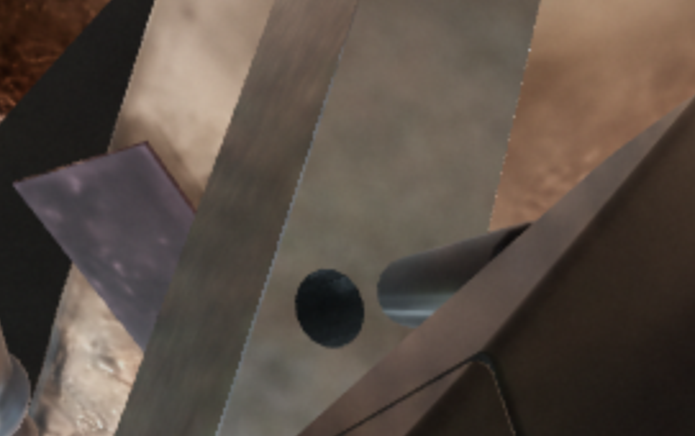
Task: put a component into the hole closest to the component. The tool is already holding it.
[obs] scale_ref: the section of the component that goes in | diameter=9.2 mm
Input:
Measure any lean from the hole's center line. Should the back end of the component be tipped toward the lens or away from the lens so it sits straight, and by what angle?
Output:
Away from the lens, 20°
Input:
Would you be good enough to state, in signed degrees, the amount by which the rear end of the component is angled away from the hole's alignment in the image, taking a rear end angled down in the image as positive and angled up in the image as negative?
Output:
+3°
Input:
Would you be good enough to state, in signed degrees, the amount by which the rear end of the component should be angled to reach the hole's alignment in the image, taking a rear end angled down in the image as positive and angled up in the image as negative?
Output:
-3°
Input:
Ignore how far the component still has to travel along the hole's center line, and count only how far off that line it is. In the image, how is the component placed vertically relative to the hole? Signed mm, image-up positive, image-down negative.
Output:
-1 mm
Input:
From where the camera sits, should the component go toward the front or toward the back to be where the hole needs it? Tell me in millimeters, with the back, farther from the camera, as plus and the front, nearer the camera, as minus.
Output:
-3 mm
